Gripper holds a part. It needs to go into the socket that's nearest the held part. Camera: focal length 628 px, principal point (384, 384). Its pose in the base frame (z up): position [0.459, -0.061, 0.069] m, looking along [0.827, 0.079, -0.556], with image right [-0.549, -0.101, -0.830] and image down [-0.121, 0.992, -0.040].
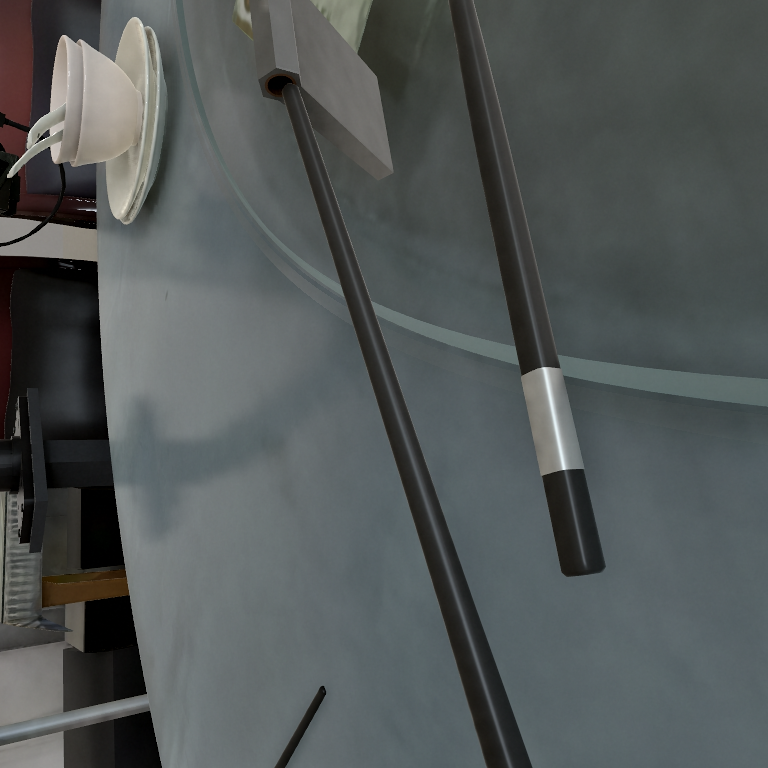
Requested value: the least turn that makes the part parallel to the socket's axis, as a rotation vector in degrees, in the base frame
[6, 3, -6]
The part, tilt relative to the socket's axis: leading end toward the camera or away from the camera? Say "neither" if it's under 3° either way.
neither
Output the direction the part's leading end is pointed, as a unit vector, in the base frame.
[0.52, -0.85, 0.11]
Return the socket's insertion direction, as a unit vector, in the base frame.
[0.43, -0.90, 0.00]
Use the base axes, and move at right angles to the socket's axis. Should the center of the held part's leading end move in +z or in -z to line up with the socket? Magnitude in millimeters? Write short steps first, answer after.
Move right ≈ -2.1 mm, along [-0.45, -0.21, -0.87]
Move away from the camera ≈ 0.2 mm, along [0.78, 0.37, -0.49]
z: -2.1 × -0.87 + 0.2 × -0.49 = 1.7 mm
Final answer: +z, 1.7 mm
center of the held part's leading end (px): (289, 87)
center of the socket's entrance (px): (280, 85)
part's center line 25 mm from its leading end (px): (315, 168)
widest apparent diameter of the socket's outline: 26 px
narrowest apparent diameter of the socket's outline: 19 px
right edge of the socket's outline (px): (293, 84)
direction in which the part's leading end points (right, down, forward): [-0.29, -0.91, 0.30]
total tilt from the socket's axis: 9°
